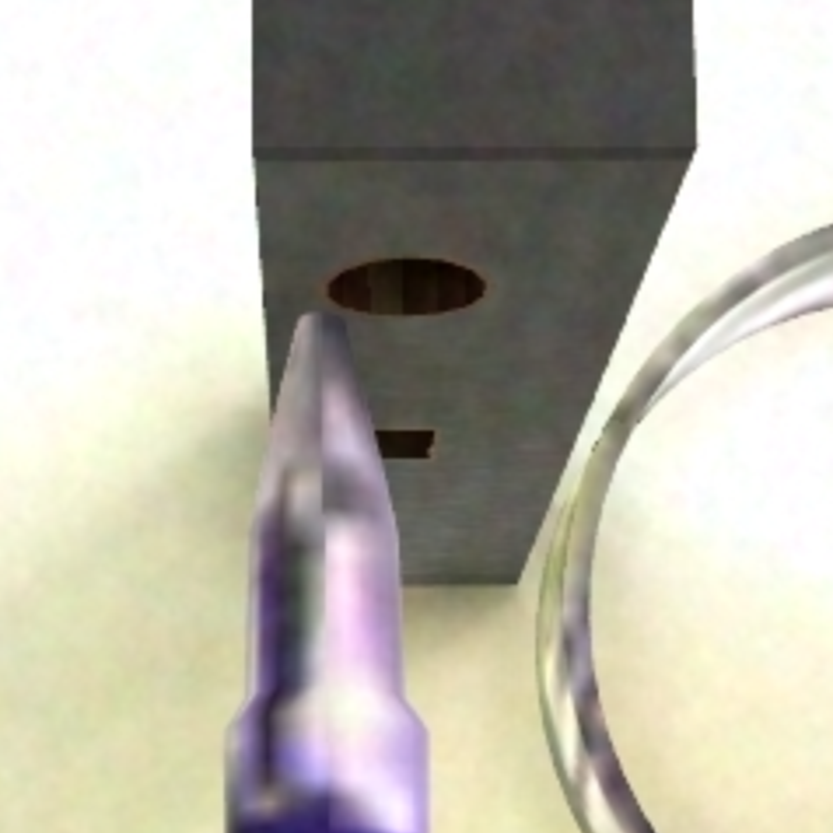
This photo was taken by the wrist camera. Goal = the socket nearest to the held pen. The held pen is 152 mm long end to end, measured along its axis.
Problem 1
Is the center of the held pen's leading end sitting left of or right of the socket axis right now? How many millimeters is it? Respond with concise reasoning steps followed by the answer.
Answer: Leading end at [320, 320], socket at [406, 290]
Gap along the axis ≈ 3.5 mm
Pushed straight in, it lands at [320, 266]
Its miss has a component of 85.8 px left
Scale that way ≈ 15.92 px/mm
Offset = 85.8 / 15.92 = 5.4 mm
Final answer: Left, 5.4 mm

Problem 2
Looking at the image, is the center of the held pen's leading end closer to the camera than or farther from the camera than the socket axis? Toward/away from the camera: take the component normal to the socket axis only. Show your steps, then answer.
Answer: Leading end at [320, 320], socket at [406, 290]
Gap along the axis ≈ 3.5 mm
Pushed straight in, it lands at [320, 266]
Its miss has a component of 25.5 px closer to the camera
Scale that way ≈ 6.49 px/mm
Offset = 25.5 / 6.49 = 3.9 mm
Final answer: Closer

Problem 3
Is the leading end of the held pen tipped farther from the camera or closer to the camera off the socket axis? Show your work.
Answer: If it were straight, the held pen would be seen about 68° from end-on
It's seen about 65° from end-on
Its back end leans 68 - 65 = 3° closer to the camera, so its leading end points farther from the camera
Final answer: Farther

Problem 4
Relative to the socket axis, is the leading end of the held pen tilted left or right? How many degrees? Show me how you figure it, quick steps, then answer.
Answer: Leading end at [320, 320]
30 mm back along its center line: [330, 798]
If it were straight, that would be at [323, 802]
The difference has a component of 7.4 px right
At about 16.86 px/mm, that's 7.4 / 16.86 = 0.4 mm
Its back end leans asin(0.4 / 30) = 1° that way, so its leading end points left
Final answer: Left, 1°

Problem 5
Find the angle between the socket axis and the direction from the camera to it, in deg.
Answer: 67°

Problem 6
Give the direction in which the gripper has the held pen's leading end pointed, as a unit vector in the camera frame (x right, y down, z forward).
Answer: [-0.02, -0.98, 0.18]
